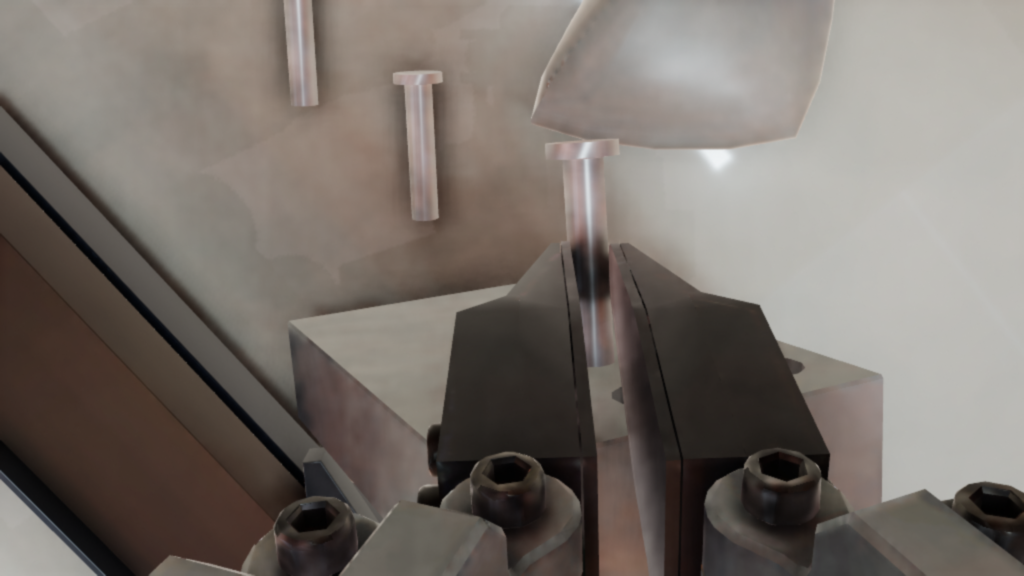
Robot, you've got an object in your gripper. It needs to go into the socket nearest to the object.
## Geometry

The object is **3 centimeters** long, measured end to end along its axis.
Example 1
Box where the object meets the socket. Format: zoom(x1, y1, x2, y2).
zoom(440, 110, 780, 450)
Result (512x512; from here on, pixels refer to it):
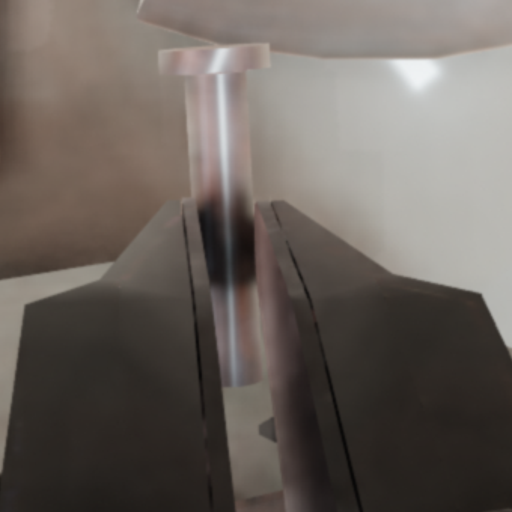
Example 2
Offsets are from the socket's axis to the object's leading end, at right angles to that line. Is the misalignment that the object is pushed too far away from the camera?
Yes
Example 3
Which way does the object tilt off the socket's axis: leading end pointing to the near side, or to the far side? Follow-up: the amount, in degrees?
3° to the near side
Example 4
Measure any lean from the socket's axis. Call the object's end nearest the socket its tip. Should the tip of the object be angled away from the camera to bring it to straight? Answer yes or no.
yes
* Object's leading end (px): (232, 379)
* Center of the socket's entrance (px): (312, 427)
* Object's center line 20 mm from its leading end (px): (220, 160)
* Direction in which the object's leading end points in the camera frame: [0.07, 0.98, 0.17]
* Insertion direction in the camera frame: [0.07, 0.97, 0.21]
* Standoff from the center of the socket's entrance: 4.2 mm
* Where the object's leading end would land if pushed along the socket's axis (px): (235, 424)
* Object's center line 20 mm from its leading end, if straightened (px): (221, 162)
